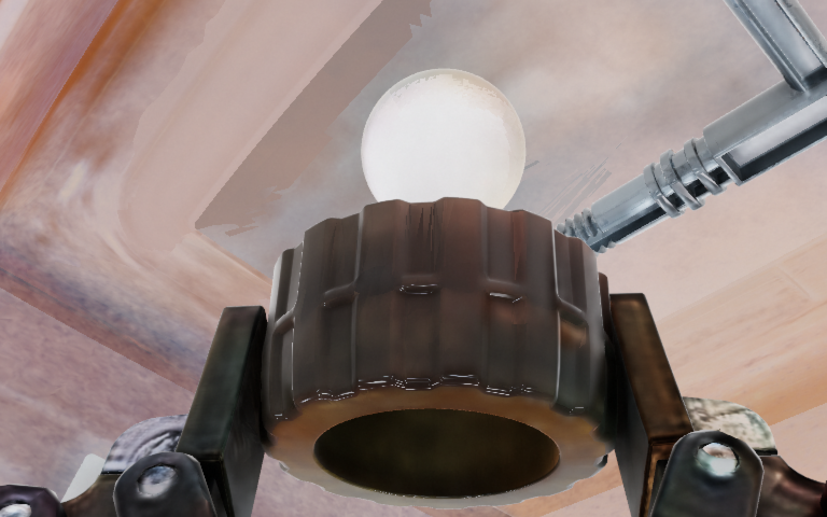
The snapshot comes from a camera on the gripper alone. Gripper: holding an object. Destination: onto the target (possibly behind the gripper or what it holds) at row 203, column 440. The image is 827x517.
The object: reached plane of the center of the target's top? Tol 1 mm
No
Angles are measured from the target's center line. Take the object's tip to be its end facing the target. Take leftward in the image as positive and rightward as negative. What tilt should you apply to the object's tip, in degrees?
-2°
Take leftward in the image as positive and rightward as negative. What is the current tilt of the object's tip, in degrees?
2°
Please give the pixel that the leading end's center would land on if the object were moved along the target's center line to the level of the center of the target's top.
[443, 202]
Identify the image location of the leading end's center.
[438, 294]
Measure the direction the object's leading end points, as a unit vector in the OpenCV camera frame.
[0.03, -0.83, 0.55]
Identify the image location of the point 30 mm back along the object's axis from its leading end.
[436, 449]
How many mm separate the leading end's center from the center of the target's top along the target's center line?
27.0 mm
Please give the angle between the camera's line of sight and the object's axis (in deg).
59°
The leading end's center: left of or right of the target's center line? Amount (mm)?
Right, 0.6 mm
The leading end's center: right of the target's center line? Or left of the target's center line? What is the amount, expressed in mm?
Right, 0.6 mm
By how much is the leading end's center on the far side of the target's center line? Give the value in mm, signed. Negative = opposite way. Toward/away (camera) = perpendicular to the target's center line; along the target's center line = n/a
-0.3
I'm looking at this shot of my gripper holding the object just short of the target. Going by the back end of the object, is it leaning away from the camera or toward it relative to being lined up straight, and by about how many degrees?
Away from the camera, 14°
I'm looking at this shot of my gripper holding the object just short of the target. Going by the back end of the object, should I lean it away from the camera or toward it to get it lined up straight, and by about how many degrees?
Toward the camera, 14°
